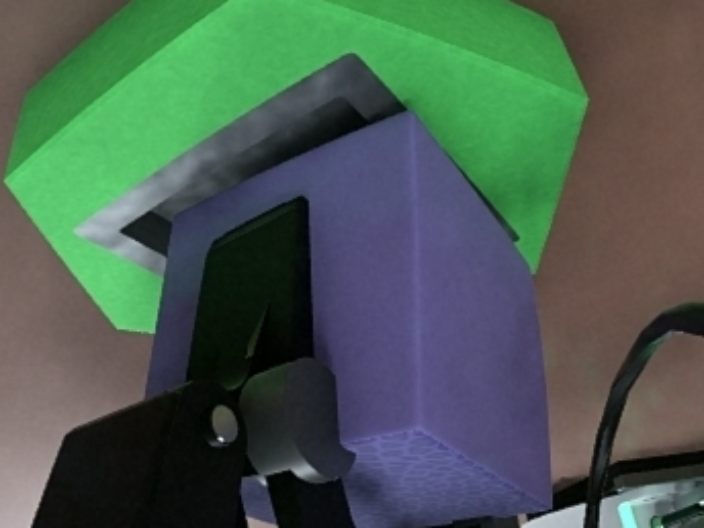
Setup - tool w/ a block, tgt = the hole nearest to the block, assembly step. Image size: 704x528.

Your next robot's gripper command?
Swing the block's tail end 8 deg right, pivoting on its leading end. Shift the block 12.0 mm left and 3.7 mm away from the camera. Then push it straight in.

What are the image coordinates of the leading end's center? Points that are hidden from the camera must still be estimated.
(360, 239)

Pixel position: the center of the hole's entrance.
(307, 232)

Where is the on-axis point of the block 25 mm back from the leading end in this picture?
(358, 337)

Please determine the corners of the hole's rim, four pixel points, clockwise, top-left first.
(116, 230), (341, 94), (483, 237), (287, 321)

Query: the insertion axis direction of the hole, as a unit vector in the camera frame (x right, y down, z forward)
[-0.14, -0.88, 0.46]

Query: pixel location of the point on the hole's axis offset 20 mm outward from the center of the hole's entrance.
(314, 306)

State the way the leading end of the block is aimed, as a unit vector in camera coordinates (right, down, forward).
[0.00, -0.87, 0.50]

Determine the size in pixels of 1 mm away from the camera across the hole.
2.4

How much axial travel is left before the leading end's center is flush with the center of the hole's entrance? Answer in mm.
6.1 mm

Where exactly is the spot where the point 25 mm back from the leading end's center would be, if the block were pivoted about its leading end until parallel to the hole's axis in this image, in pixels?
(374, 338)

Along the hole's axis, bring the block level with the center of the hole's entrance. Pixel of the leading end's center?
(357, 217)
